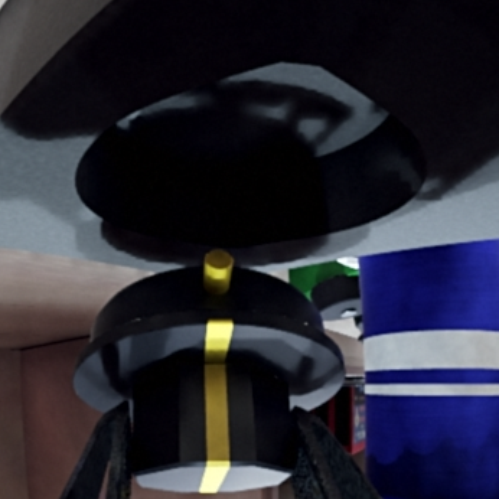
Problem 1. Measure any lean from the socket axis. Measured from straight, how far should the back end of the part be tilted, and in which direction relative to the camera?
22°, away from the camera
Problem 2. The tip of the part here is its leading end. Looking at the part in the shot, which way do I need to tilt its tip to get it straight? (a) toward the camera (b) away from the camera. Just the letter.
a
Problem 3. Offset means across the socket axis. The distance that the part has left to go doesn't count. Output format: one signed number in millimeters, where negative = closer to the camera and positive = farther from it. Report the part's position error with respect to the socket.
37.4
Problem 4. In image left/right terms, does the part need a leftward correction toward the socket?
No
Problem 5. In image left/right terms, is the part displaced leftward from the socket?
Yes
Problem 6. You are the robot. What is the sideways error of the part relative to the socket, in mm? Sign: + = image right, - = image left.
-14.1 mm
